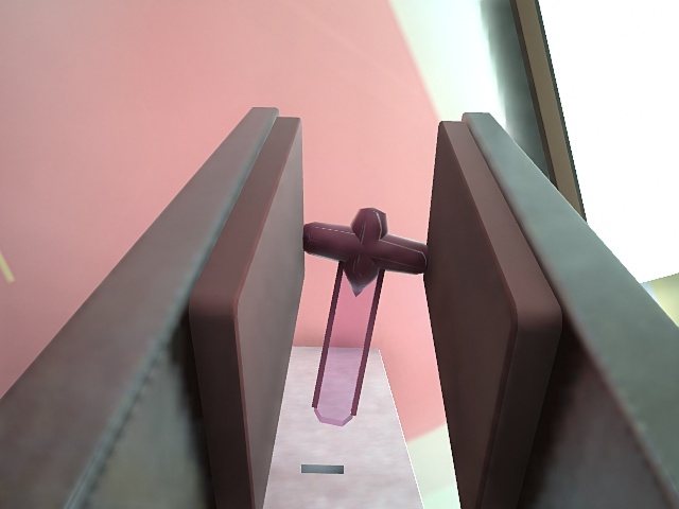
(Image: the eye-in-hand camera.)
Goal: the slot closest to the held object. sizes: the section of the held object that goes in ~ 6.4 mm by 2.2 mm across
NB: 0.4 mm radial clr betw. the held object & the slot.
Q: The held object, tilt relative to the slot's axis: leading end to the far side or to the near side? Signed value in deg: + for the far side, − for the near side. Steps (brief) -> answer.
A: If it were straight, the held object would be seen about 67° from end-on
It's seen about 66° from end-on
Its back end leans 67 - 66 = 1° to the near side, so its leading end points to the far side
So: 1

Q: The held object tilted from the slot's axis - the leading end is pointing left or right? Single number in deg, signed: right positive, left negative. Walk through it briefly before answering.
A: Leading end at (331, 421)
30 mm back along its center line: (371, 216)
If it were straight, that would be at (337, 212)
The difference has a component of 34.2 px right
At about 7.3 px/mm, that's 34.2 / 7.3 = 4.7 mm
Its back end leans asin(4.7 / 30) = 9° that way, so its leading end points left
So: -9

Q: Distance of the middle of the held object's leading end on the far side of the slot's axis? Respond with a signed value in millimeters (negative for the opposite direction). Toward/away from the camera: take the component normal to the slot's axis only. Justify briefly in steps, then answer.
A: Leading end at (331, 421), slot at (322, 469)
Gap along the axis ≈ 12.3 mm
Pushed straight in, it lands at (329, 502)
Its miss has a component of 33.1 px to the near side
Scale that way ≈ 3.3 px/mm
Offset = 33.1 / 3.3 = 10.0 mm
So: -10.0

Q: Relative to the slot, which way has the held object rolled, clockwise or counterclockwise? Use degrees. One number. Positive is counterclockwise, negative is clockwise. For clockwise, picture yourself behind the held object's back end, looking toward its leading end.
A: -4
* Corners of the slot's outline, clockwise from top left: (300, 464), (343, 465), (344, 473), (299, 473)
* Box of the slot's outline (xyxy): [299, 464, 344, 473]
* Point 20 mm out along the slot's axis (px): (325, 349)
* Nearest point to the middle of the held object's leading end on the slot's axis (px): (324, 396)
